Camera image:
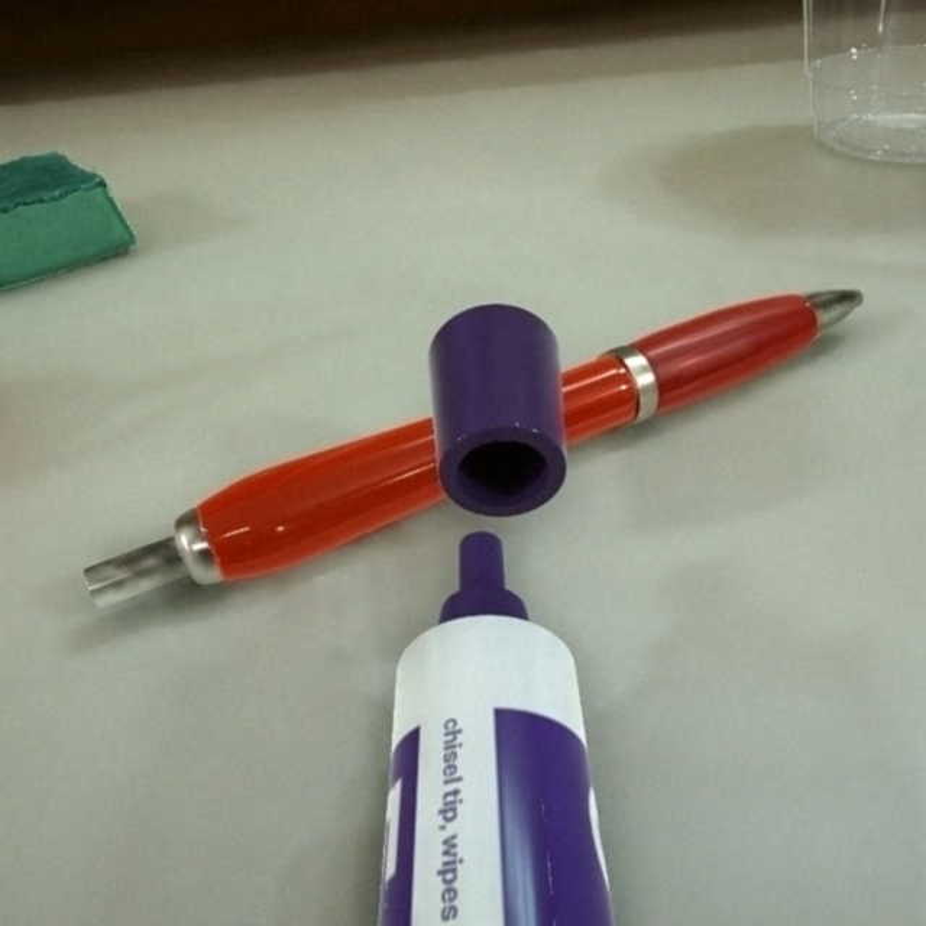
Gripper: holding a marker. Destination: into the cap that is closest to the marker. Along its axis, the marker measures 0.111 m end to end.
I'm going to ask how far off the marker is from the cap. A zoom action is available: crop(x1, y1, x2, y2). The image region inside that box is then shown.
crop(220, 380, 650, 810)
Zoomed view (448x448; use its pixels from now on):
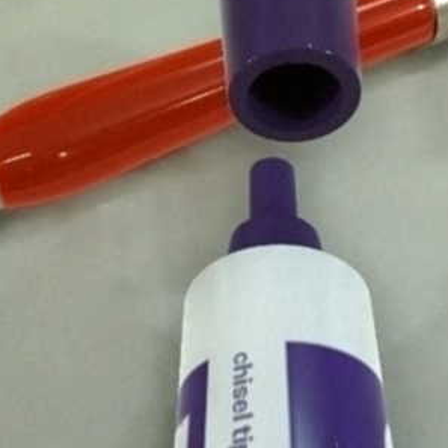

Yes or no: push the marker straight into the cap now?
No. Swing the marker's rear end 6° farther from the camera, pivoting on its leading end. Shift the marker 3.1 mm right. Then push it straight in.
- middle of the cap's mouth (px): (294, 98)
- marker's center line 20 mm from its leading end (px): (277, 312)
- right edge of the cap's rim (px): (343, 95)
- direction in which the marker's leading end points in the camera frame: [-0.01, -0.61, 0.79]
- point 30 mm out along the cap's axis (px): (313, 335)
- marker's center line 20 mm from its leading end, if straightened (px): (278, 325)
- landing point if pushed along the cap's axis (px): (269, 111)
